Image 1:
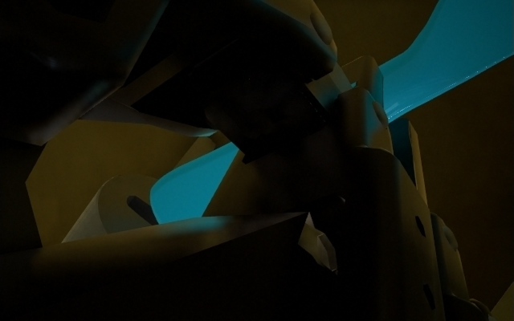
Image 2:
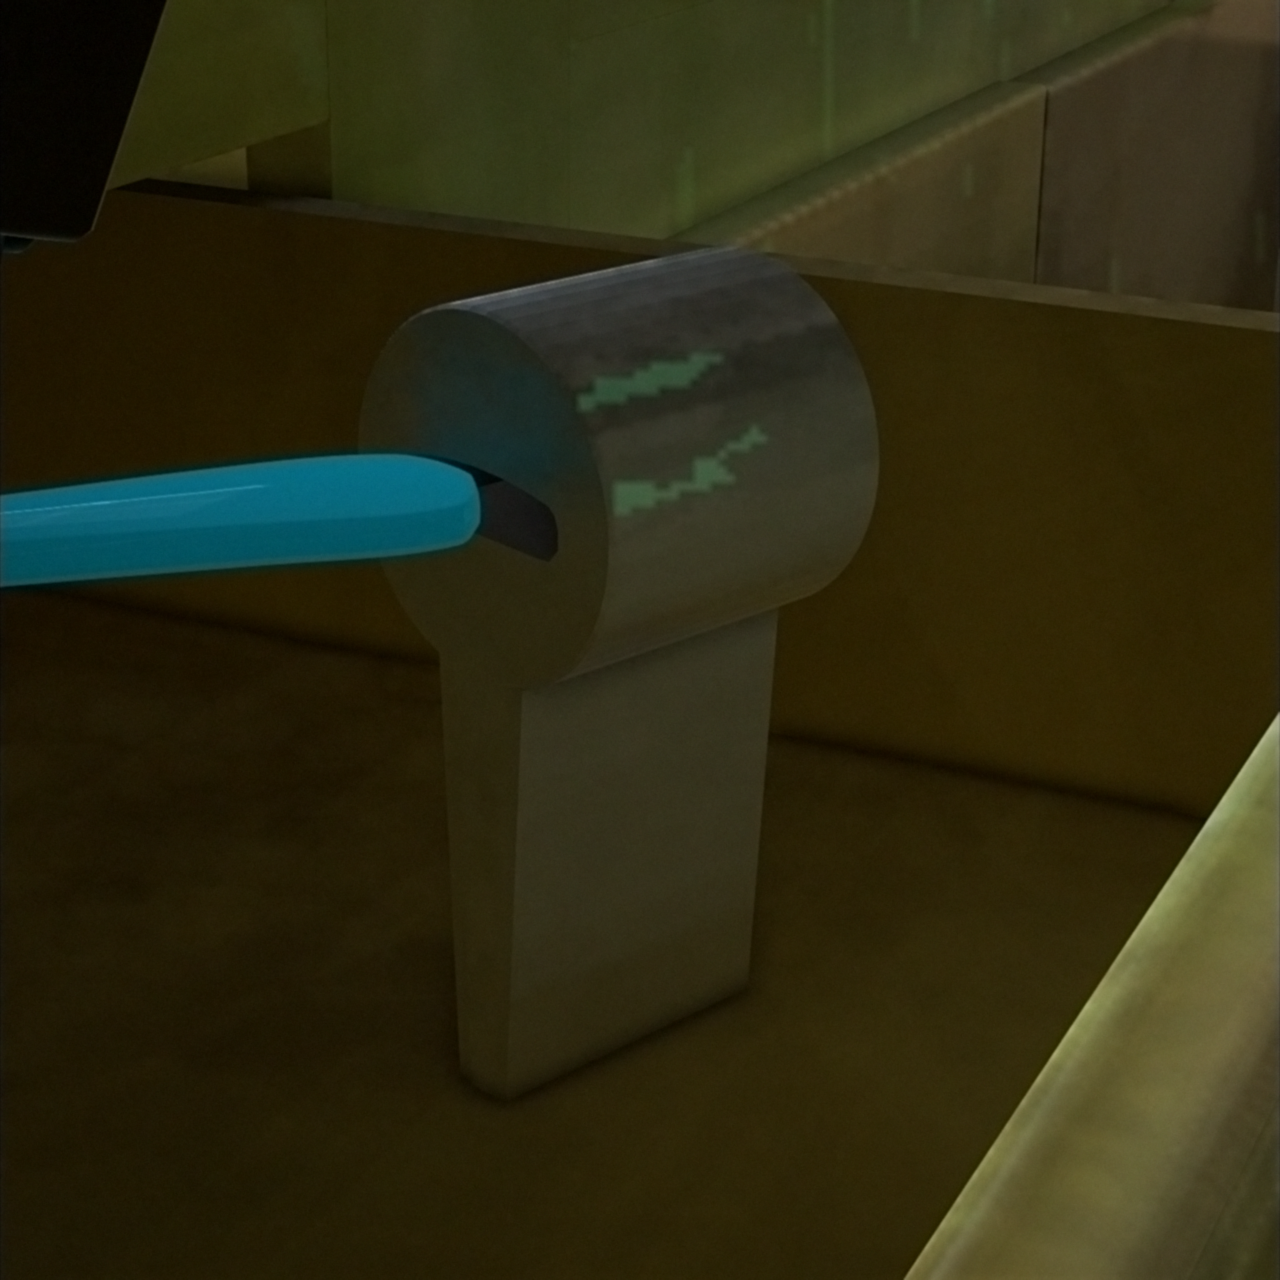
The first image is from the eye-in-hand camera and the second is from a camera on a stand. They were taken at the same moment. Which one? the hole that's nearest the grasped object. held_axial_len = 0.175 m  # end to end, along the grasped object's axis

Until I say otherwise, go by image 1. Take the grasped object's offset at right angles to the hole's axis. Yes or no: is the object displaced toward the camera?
Yes
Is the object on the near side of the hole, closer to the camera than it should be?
Yes
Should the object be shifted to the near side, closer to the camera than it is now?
No
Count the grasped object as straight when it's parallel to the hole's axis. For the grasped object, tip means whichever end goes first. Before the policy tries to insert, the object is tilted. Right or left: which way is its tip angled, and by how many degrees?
Left, 18 degrees
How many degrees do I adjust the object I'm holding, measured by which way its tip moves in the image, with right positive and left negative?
18°
